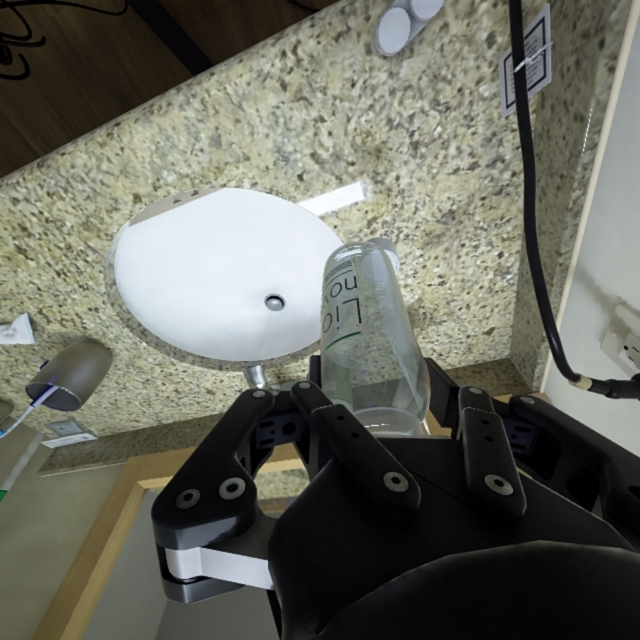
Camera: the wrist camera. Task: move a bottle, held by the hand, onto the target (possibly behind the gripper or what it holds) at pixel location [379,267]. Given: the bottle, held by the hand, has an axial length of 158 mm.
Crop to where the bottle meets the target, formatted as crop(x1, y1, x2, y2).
crop(240, 220, 450, 430)
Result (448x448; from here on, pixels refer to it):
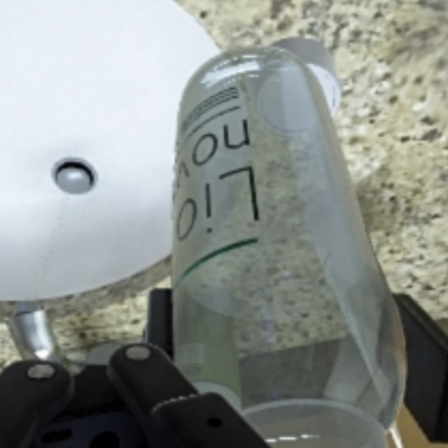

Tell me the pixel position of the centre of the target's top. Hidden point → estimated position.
(298, 101)

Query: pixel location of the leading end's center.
(249, 106)

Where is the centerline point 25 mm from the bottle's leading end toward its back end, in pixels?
(255, 147)

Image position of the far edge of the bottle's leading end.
(263, 158)

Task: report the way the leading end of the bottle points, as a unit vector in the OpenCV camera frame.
[0.02, -0.71, 0.71]

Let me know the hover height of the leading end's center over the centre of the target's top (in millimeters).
4.9 mm

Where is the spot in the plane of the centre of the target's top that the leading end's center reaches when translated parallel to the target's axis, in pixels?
(248, 100)

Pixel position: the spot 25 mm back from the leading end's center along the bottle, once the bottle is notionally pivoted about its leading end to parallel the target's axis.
(255, 142)

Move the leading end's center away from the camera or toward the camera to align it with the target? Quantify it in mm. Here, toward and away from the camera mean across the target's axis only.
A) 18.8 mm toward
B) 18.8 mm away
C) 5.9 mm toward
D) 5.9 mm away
D

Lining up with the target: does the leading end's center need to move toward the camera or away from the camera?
away

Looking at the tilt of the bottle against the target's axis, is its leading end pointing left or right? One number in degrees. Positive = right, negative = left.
1

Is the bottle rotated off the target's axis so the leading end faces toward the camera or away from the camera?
toward

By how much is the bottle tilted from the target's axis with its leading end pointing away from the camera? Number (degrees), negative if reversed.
-5
